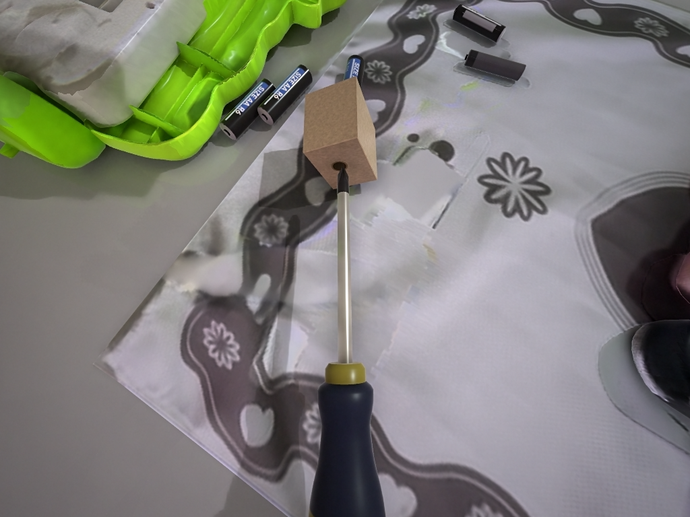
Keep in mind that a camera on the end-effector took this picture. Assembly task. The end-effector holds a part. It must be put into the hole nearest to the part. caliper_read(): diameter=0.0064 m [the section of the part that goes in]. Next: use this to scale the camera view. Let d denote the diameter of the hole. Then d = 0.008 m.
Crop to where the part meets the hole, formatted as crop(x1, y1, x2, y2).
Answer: crop(290, 120, 390, 220)
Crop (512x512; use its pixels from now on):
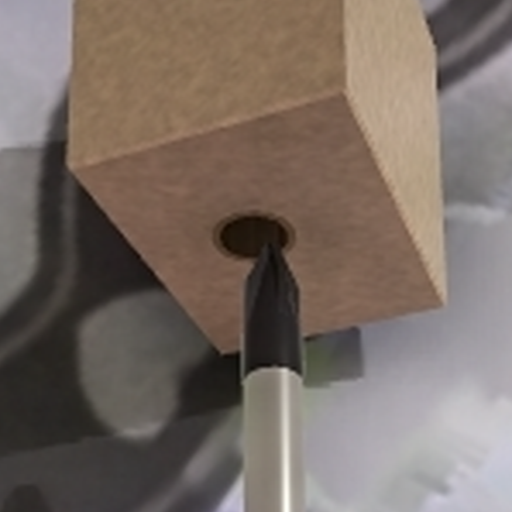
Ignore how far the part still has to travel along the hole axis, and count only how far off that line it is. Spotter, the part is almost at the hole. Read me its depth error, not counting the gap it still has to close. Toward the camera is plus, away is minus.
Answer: +9 mm
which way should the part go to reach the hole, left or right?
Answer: left
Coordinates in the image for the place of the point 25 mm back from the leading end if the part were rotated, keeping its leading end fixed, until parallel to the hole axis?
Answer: (272, 458)
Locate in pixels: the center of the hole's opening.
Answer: (253, 237)
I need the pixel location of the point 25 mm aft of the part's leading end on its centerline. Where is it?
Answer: (273, 452)
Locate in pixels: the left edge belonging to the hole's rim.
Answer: (219, 237)
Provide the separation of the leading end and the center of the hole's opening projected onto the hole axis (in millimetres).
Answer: 7 mm
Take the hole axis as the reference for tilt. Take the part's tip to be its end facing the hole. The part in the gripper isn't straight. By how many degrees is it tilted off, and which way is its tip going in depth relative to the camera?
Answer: 3°, tip away from the camera
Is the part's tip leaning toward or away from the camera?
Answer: It's leaning away from the camera.
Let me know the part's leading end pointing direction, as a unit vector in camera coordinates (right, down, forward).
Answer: [-0.01, -0.95, 0.31]
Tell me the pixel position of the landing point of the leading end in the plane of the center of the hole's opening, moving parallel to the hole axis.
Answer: (271, 187)
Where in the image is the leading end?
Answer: (271, 246)
